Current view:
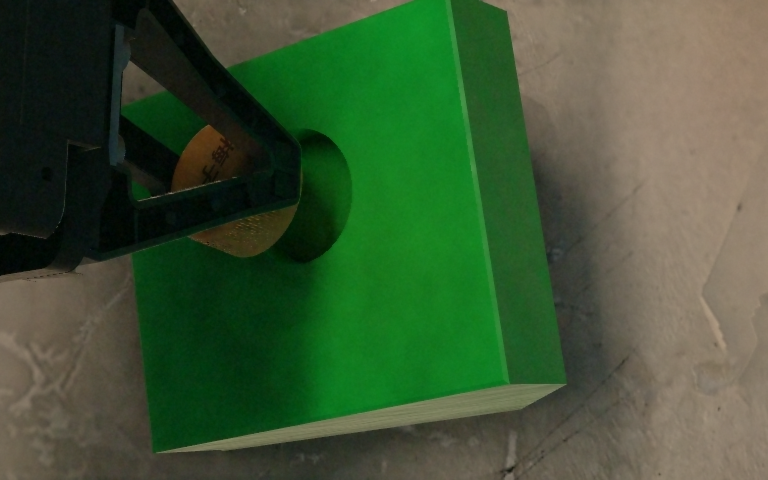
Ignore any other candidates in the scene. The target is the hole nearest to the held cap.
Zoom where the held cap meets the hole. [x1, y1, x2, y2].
[190, 90, 430, 330]
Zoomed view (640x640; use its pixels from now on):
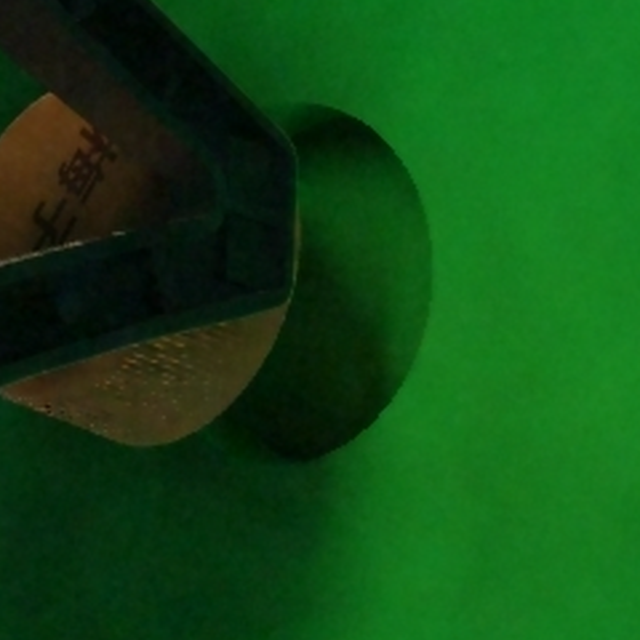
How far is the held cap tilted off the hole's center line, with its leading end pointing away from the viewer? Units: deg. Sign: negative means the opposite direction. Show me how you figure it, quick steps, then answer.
If it were straight, the held cap would be seen about 39° from end-on
It's seen about 50° from end-on
Its rear end leans 50 - 39 = 11° away from the viewer, so its leading end points toward the viewer
Answer: -11
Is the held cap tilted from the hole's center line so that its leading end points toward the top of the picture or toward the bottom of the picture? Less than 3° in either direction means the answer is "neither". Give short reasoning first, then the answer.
Leading end at (179, 283)
10 mm back along its center line: (97, 249)
If it were straight, that would be at (107, 272)
The difference has a component of 20.4 px toward the top of the picture
At about 11.52 px/mm, that's 20.4 / 11.52 = 1.8 mm
Its rear end leans asin(1.8 / 10) = 10° that way, so its leading end points toward the bottom of the picture
Answer: Down
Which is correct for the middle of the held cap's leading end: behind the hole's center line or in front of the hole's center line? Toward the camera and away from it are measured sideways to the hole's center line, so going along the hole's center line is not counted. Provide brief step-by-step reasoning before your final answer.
Leading end at (179, 283), hole at (284, 283)
Gap along the axis ≈ 5.2 mm
Pushed straight in, it lands at (216, 289)
Its miss has a component of 65.6 px away from the viewer
Scale that way ≈ 8.82 px/mm
Offset = 65.6 / 8.82 = 7.4 mm
Answer: Behind
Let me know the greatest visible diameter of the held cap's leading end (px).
338
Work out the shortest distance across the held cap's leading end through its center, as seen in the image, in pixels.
216
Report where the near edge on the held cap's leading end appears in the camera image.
(293, 296)
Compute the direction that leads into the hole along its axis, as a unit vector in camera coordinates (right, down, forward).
[0.56, 0.08, 0.83]
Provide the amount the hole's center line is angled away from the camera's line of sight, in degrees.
38
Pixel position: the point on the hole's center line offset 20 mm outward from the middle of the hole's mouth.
(140, 259)
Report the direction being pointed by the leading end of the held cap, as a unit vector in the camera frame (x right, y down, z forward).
[0.66, 0.27, 0.70]
